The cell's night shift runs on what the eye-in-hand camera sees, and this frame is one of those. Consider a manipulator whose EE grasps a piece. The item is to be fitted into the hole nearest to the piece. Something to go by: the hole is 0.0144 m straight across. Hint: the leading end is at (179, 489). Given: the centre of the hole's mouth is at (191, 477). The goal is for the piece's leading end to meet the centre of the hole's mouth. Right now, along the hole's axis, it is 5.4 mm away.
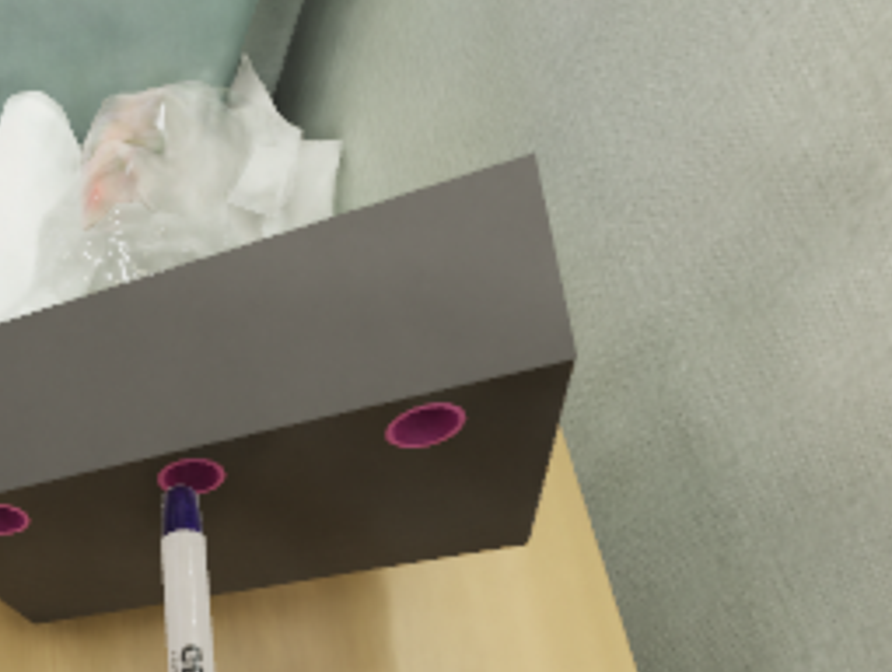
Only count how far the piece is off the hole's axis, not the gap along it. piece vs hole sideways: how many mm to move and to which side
3.1 mm, right
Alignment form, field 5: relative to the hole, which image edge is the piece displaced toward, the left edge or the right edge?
Left edge
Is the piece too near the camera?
Yes
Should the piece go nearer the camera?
No
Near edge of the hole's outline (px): (190, 462)
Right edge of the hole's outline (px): (219, 475)
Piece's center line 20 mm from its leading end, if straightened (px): (182, 563)
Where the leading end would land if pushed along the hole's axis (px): (178, 469)
